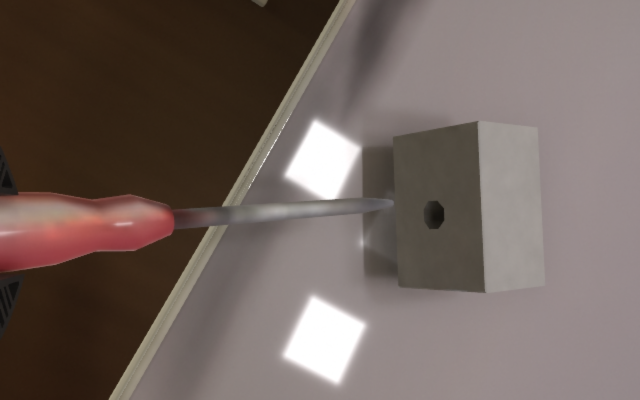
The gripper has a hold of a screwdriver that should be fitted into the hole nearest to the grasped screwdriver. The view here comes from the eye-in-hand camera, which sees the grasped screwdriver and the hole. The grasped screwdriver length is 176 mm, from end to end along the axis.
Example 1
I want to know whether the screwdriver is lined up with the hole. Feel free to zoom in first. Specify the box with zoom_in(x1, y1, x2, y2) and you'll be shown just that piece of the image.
zoom_in(330, 110, 500, 280)
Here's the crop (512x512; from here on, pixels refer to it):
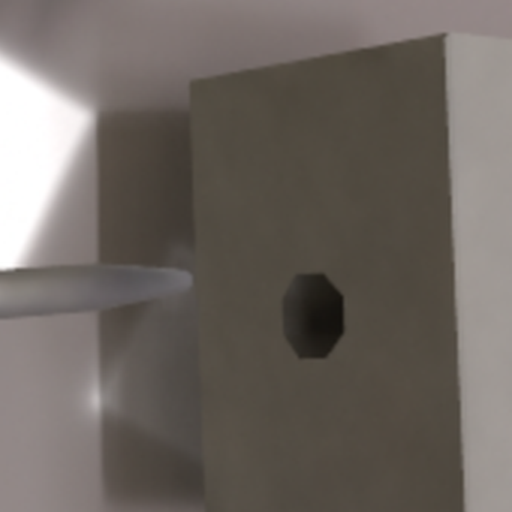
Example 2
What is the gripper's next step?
Swing the screwdriver's tail end 3° up in the image, pivoting on its leading end. Move the screwdriver 4.9 mm down in the image. Then guide it straight in.
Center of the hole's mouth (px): [310, 316]
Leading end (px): [186, 280]
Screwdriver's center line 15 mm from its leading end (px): [102, 286]
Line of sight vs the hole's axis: 42°
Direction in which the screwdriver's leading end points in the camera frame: [0.77, -0.05, 0.63]
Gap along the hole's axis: 25.0 mm
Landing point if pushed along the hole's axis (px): [318, 280]
